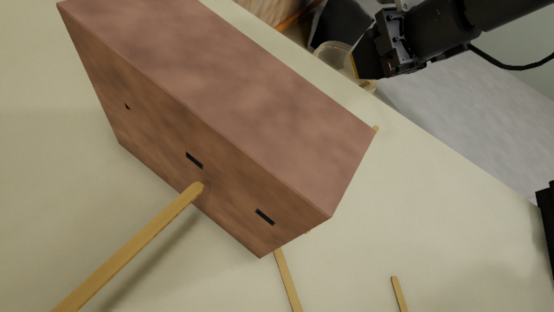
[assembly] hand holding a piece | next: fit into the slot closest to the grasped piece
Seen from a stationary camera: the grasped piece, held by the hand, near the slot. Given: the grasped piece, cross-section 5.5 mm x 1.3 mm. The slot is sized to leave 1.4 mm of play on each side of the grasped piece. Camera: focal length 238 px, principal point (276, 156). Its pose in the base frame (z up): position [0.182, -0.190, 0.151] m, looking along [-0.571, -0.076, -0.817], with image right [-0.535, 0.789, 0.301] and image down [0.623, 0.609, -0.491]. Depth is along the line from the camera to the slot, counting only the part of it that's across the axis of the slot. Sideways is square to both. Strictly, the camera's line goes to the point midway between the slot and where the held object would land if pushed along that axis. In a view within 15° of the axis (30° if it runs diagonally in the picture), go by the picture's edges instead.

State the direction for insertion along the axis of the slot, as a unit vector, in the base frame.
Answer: [-1.00, 0.00, 0.00]

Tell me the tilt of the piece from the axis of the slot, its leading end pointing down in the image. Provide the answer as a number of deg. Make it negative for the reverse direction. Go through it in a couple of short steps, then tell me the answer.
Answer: Leading end at (201, 183)
50 mm back along its center line: (78, 297)
If it were straight, that would be at (80, 300)
The difference has a component of 3.0 px up in the image
At about 3.43 px/mm, that's 3.0 / 3.43 = 0.9 mm
Its tail end leans asin(0.9 / 50) = 1° that way, so its leading end points down in the image
So: +1

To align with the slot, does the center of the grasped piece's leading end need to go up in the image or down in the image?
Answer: Up

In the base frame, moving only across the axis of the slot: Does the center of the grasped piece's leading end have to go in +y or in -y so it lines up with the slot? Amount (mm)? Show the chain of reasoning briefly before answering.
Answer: Move down in the image ≈ -9.1 mm, along [0.00, 0.95, -0.30]
Move away from the camera ≈ 0.7 mm, along [0.00, -0.30, -0.95]
y: -9.1 × 0.95 + 0.7 × -0.3 = -8.9 mm
So: -y, 8.9 mm

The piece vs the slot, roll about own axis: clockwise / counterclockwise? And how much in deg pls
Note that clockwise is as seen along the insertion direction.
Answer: Unclear from this view: somewhere between 6° counterclockwise and 41° counterclockwise. A closer look or another angle would help.

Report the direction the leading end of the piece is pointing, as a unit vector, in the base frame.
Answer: [-1.00, 0.03, 0.02]

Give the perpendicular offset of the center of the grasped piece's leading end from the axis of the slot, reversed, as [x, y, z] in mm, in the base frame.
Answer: [0.0, -8.9, 2.1]

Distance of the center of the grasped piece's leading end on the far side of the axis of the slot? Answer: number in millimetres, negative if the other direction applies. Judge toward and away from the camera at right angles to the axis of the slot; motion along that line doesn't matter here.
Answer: -0.7
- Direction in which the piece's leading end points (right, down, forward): [0.56, -0.62, 0.55]
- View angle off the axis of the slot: 69°

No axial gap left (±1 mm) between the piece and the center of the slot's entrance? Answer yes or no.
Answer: No
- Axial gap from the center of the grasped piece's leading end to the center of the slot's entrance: 5.1 mm
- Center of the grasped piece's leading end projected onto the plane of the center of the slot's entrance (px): (210, 175)
